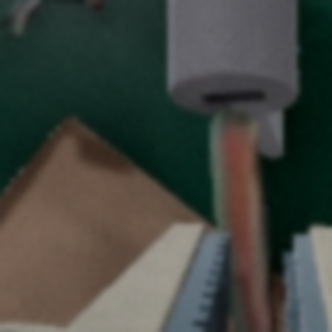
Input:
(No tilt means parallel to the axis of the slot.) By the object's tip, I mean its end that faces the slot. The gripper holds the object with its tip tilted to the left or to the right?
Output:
The tip is tilted to the left.
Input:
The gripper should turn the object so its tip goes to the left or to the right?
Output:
So the tip goes to the right.
